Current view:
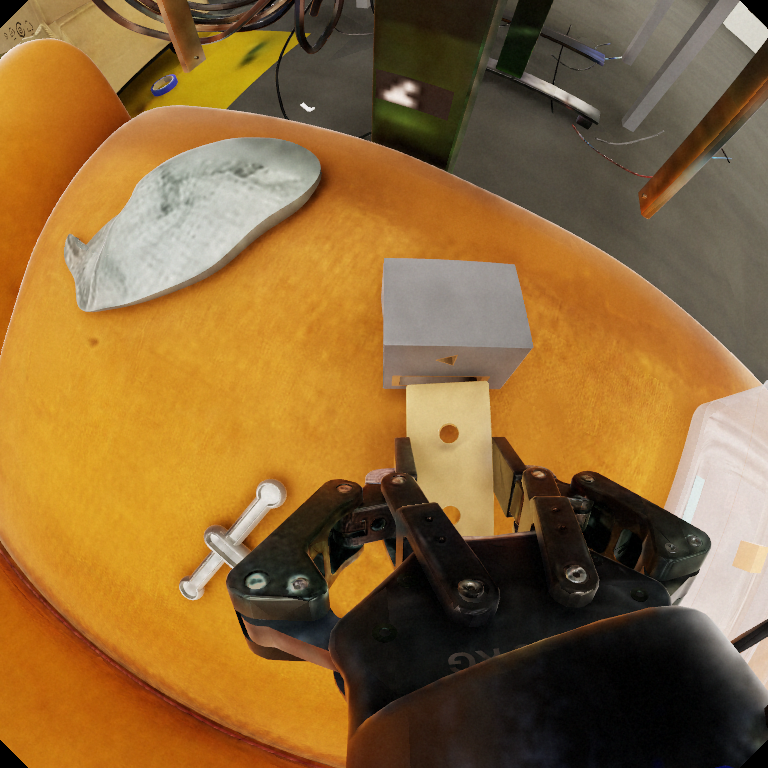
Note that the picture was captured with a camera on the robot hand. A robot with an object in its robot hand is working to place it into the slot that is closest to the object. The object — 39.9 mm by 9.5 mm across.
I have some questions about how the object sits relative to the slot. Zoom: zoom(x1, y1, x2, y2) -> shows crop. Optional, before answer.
zoom(330, 310, 590, 570)
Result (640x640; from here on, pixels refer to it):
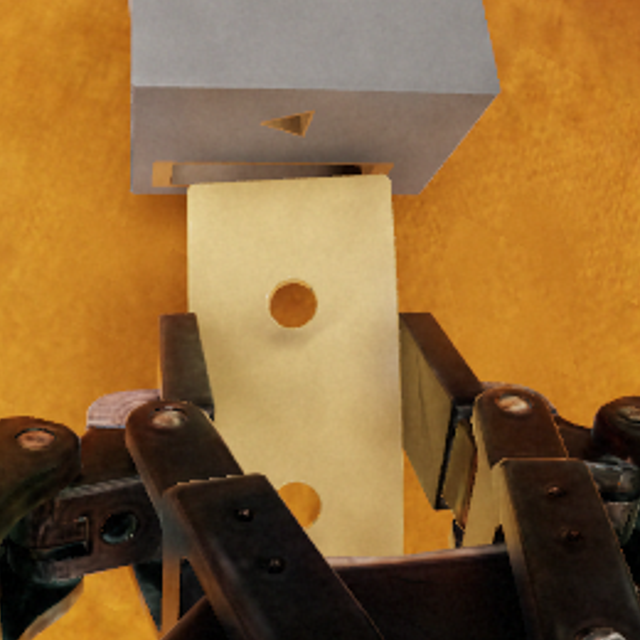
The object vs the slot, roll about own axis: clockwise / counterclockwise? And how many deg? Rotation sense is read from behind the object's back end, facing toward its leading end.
counterclockwise, 12 degrees
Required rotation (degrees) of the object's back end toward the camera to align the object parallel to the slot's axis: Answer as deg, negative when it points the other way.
6
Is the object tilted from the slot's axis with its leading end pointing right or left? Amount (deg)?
right, 1 degree
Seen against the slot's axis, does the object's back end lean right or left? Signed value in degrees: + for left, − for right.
1
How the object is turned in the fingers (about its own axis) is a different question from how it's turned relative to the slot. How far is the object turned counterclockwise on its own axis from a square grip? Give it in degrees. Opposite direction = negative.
12
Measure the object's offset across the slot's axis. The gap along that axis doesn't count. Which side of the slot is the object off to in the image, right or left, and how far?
Right, 3 mm
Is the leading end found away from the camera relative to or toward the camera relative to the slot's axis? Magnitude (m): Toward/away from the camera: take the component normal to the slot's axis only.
toward, 0.003 m
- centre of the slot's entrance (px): (271, 175)
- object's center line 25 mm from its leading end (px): (293, 309)
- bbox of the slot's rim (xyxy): [170, 163, 375, 185]
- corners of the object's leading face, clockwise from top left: (186, 183), (389, 173), (386, 186), (193, 196)
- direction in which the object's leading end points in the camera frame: [0.01, -0.96, 0.27]
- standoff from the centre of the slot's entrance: 0.004 m
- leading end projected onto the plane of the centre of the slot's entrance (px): (287, 168)
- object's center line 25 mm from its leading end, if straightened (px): (296, 306)
